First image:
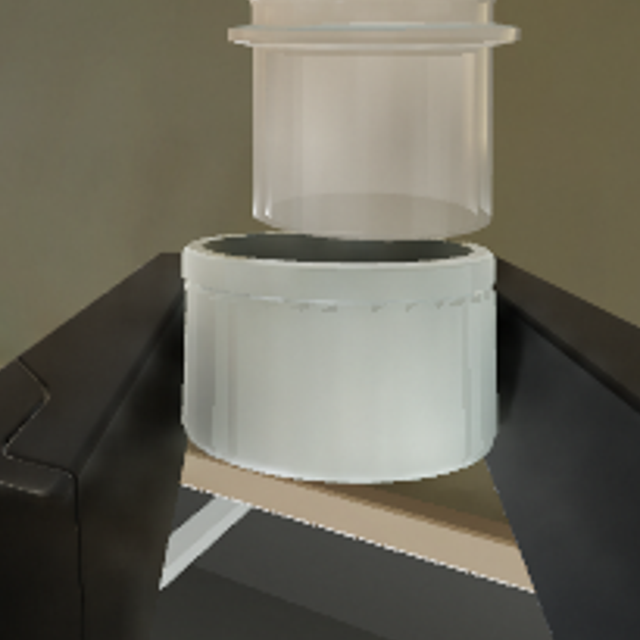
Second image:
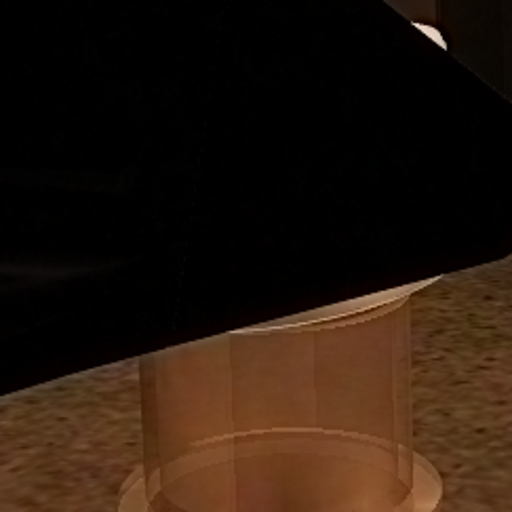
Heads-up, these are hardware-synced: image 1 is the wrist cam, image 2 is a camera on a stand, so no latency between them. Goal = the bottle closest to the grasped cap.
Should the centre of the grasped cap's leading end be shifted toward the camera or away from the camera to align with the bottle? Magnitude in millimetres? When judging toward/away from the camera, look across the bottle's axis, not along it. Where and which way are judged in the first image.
Away, 0.6 mm
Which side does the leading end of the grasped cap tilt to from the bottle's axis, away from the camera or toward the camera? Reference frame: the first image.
Away
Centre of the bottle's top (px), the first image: [370, 212]
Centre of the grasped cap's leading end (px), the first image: [335, 245]
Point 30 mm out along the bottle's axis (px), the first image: [368, 488]
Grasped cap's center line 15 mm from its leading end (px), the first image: [335, 390]
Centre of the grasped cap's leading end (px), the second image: [288, 264]
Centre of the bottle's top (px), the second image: [273, 293]
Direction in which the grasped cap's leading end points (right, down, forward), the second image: [0.14, 0.97, 0.20]
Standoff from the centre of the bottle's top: 3.5 mm
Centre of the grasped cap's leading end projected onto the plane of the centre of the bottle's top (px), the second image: [290, 303]
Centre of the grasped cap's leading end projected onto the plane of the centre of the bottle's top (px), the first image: [335, 213]
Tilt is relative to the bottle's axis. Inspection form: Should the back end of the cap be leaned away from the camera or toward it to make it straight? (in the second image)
The back end should be leaned 4° away from the camera.
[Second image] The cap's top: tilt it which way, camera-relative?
Away from the camera.
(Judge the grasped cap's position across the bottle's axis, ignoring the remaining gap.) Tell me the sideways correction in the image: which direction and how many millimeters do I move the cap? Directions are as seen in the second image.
Left, 1.4 mm
